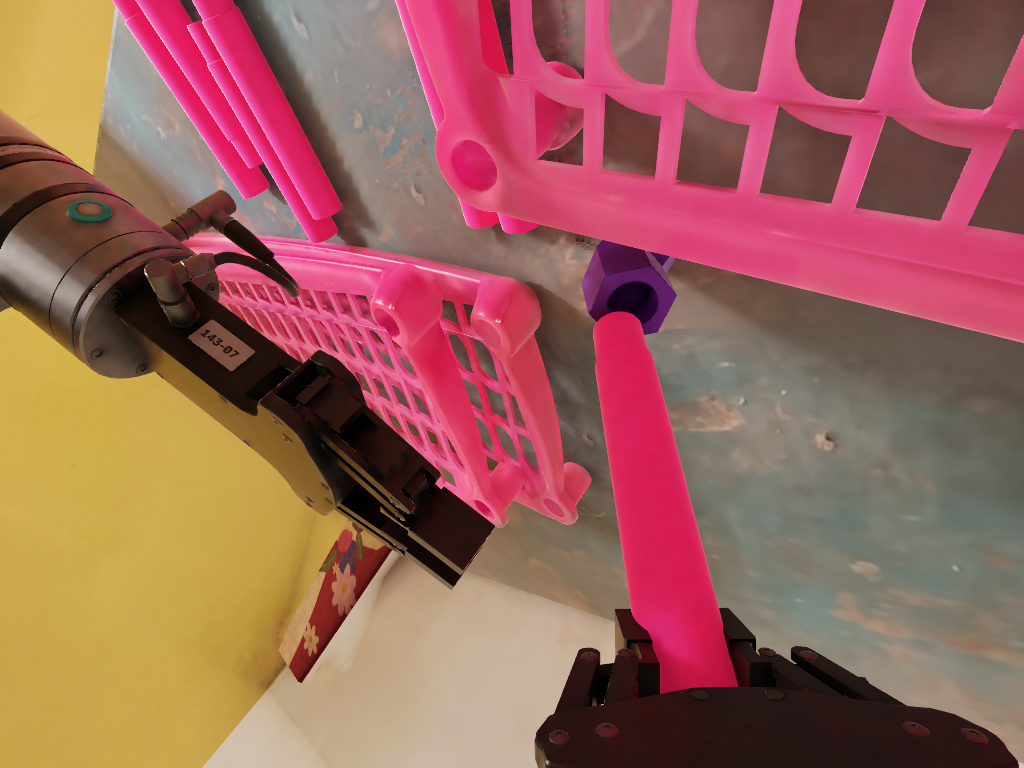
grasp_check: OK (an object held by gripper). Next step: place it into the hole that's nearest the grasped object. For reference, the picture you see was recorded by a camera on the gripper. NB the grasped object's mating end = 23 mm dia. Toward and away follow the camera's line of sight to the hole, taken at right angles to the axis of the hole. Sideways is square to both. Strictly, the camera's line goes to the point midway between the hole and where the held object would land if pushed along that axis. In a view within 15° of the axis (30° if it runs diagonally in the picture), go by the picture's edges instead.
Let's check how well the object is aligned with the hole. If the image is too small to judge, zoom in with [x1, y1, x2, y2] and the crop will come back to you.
[510, 240, 740, 470]
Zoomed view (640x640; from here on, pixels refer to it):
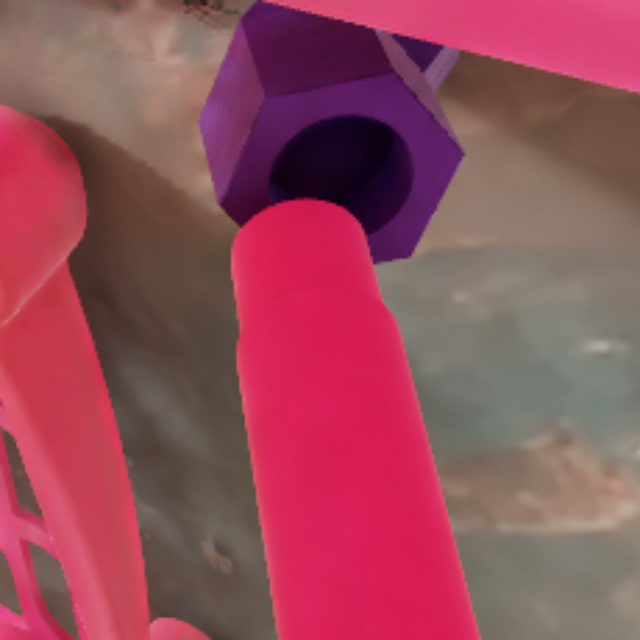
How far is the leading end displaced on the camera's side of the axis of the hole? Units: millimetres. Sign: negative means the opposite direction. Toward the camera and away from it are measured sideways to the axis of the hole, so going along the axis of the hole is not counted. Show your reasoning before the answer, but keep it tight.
Leading end at (297, 249), hole at (340, 181)
Gap along the axis ≈ 4.0 mm
Pushed straight in, it lands at (293, 237)
Its miss has a component of 38.1 px away from the camera
Scale that way ≈ 5.04 px/mm
Offset = 38.1 / 5.04 = 7.6 mm
So: -7.6
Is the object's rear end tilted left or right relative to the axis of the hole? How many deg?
left, 4°
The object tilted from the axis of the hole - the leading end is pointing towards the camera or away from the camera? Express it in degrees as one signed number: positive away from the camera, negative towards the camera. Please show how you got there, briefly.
If it were straight, the object would be seen about 32° from end-on
It's seen about 41° from end-on
Its rear end leans 41 - 32 = 9° away from the camera, so its leading end points towards the camera
So: -9
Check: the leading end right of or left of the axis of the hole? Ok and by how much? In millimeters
left, 10.4 mm
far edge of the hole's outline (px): (359, 239)
